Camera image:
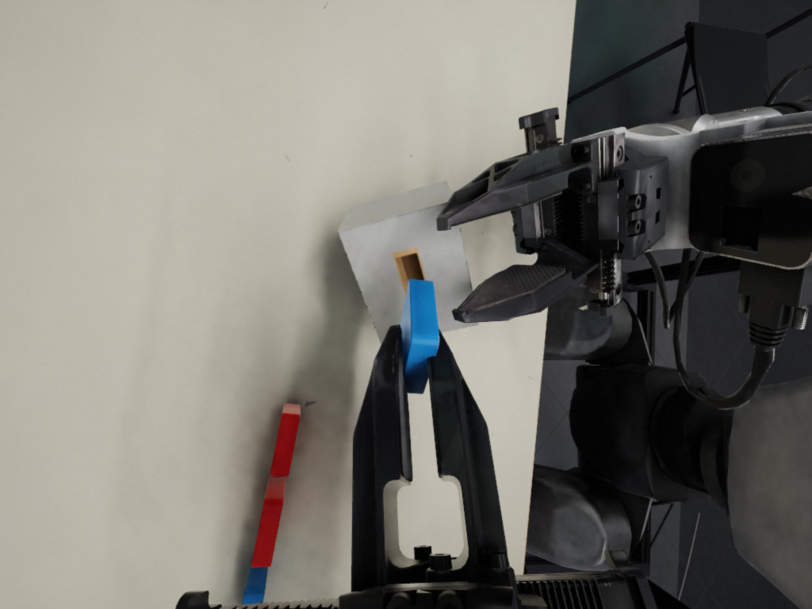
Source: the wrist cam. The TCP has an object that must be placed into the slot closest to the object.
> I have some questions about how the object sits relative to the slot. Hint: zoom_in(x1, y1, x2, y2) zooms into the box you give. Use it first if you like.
zoom_in(290, 230, 500, 440)
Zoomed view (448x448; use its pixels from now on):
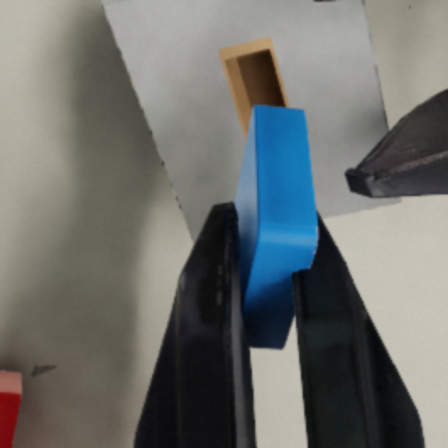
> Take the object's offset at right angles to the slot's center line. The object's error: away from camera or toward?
Toward the camera.
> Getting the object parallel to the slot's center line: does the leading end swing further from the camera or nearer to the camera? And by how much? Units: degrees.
Further, 12 degrees
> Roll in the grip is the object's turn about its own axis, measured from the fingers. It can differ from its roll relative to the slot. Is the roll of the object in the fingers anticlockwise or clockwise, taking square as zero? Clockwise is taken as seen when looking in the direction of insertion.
Clockwise
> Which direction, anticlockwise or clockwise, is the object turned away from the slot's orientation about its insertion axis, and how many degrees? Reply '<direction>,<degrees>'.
clockwise,23
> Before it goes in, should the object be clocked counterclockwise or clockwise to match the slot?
counterclockwise
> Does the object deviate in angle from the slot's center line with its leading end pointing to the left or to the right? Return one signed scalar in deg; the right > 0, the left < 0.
-1
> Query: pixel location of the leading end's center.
[265, 164]
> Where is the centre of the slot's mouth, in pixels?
[266, 120]
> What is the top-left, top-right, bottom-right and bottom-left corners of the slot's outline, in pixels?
[224, 59], [270, 48], [304, 175], [262, 184]
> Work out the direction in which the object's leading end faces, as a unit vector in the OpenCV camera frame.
[-0.01, -0.69, 0.73]
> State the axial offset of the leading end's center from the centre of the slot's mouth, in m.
0.023 m
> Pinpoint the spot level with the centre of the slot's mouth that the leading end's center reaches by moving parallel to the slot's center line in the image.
[264, 111]
